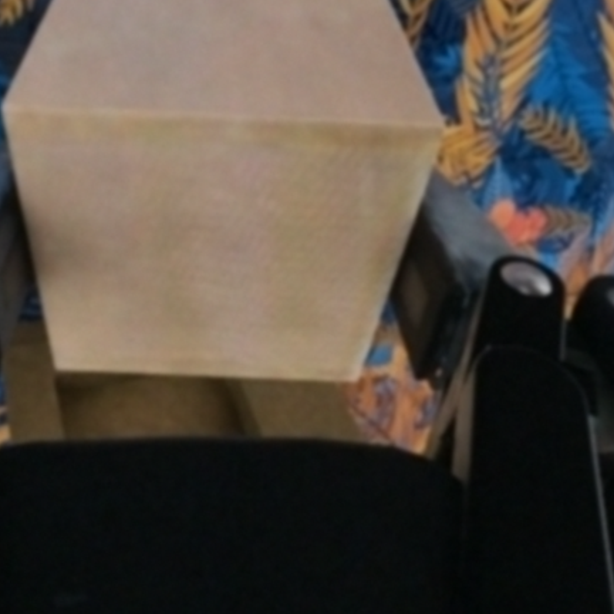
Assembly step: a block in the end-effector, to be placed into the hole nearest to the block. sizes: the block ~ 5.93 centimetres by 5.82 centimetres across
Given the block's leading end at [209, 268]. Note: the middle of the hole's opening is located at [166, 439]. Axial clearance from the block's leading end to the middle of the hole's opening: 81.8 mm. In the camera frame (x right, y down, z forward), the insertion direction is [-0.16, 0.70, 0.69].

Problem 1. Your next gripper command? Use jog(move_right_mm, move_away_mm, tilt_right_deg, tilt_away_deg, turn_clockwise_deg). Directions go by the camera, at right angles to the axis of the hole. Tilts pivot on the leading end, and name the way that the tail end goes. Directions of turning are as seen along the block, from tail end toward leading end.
jog(-0.4, -0.7, 7, -1, -20)

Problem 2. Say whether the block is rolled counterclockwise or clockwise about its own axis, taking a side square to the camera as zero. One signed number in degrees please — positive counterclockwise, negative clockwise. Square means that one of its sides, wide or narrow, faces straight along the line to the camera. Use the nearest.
+1

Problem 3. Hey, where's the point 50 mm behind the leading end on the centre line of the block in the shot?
[221, 73]

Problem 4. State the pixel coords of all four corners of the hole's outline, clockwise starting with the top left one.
[52, 376], [225, 343], [291, 507], [87, 567]

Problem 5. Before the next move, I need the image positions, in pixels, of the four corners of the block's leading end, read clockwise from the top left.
[98, 183], [324, 193], [357, 383], [54, 371]

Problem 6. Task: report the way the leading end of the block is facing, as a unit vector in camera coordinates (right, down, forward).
[-0.04, 0.74, 0.68]

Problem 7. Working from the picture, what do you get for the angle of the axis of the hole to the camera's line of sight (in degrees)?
27°

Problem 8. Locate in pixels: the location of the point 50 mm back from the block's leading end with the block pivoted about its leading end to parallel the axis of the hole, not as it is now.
[255, 81]

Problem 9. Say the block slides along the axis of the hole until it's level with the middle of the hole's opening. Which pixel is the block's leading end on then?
[168, 437]
